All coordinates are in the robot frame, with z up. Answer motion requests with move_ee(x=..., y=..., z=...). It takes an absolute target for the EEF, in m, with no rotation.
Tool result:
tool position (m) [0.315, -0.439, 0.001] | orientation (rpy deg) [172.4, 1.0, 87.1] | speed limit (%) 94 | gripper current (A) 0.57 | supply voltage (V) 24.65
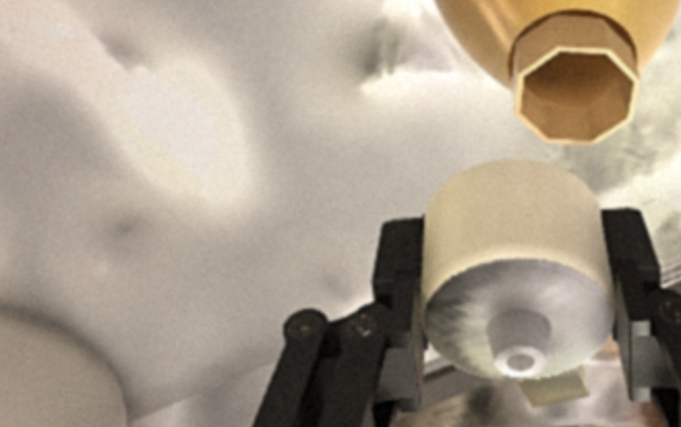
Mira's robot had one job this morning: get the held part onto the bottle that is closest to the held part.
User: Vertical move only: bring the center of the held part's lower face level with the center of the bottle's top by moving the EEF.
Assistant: move_ee(x=0.315, y=-0.439, z=-0.031)
